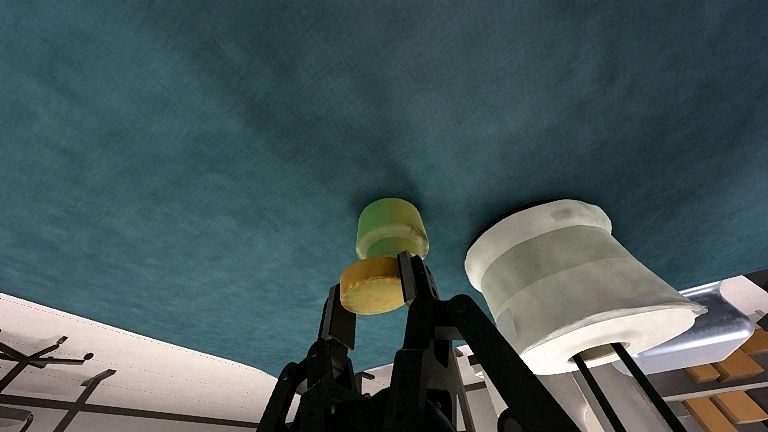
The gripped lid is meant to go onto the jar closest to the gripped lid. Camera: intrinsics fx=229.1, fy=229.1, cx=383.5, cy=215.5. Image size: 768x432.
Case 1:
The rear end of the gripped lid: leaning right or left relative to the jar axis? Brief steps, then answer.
Leading end at (375, 277)
10 mm back along its center line: (377, 291)
If it were straight, that would be at (375, 290)
The difference has a component of 1.7 px right
At about 1.55 px/mm, that's 1.7 / 1.55 = 1.1 mm
Its rear end leans asin(1.1 / 10) = 6° that way, so its leading end points left
Final answer: Right
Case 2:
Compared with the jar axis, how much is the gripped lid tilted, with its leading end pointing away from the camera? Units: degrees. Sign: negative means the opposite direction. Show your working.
If it were straight, the gripped lid would be seen about 56° from end-on
It's seen about 59° from end-on
Its rear end leans 59 - 56 = 3° away from the camera, so its leading end points towards the camera
Final answer: -3
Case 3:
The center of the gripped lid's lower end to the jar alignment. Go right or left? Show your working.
Leading end at (375, 277), jar at (394, 269)
Gap along the axis ≈ 11.4 mm
Pushed straight on, it lands at (374, 263)
Its miss has a component of 19.2 px left
Scale that way ≈ 1.38 px/mm
Offset = 19.2 / 1.38 = 13.9 mm
Final answer: Right
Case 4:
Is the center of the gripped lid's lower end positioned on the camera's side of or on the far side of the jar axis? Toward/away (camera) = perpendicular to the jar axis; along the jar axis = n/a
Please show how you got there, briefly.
Leading end at (375, 277), jar at (394, 269)
Gap along the axis ≈ 11.4 mm
Pushed straight on, it lands at (374, 263)
Its miss has a component of 6.9 px towards the camera
Scale that way ≈ 0.84 px/mm
Offset = 6.9 / 0.84 = 8.2 mm
Final answer: Camera's side
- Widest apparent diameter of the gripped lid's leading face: 70 px
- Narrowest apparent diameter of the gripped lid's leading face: 37 px
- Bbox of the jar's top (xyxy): [366, 250, 422, 285]
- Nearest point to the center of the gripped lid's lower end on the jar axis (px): (395, 282)
